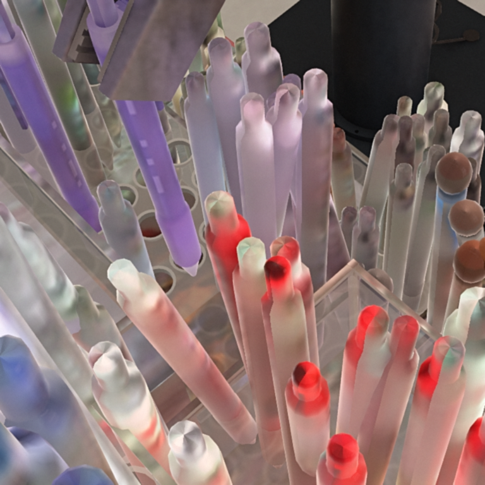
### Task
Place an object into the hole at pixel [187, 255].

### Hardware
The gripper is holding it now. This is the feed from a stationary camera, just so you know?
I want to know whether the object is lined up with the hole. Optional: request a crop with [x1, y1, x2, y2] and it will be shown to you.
[120, 200, 260, 340]
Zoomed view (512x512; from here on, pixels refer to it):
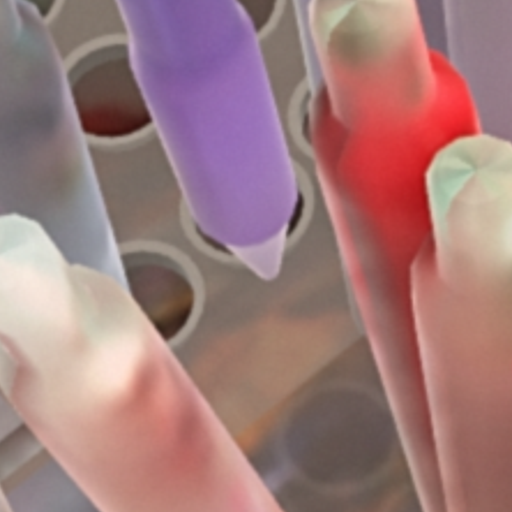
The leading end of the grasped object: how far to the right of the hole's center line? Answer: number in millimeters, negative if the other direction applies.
0.3
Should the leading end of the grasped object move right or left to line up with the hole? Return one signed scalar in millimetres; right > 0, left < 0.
-0.3
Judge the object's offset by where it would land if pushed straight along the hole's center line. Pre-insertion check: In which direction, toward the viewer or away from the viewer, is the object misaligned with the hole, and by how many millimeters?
Toward the viewer, 9.7 mm
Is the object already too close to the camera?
Yes
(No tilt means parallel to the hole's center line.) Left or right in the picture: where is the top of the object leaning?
Left
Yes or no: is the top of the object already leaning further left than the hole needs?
yes
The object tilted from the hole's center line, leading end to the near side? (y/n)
no
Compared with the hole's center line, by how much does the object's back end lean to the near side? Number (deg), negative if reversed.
2
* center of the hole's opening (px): x=246, y=204
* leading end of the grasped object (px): x=270, y=275
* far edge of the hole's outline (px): x=233, y=158
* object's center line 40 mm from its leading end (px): x=199, y=66
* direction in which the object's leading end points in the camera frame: [0.11, 0.49, 0.86]
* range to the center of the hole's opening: 34.6 cm
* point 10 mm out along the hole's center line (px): x=232, y=151
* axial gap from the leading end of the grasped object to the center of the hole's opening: 1.4 mm
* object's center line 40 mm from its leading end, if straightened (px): x=207, y=51
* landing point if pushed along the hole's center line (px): x=272, y=282
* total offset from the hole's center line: 9.7 mm
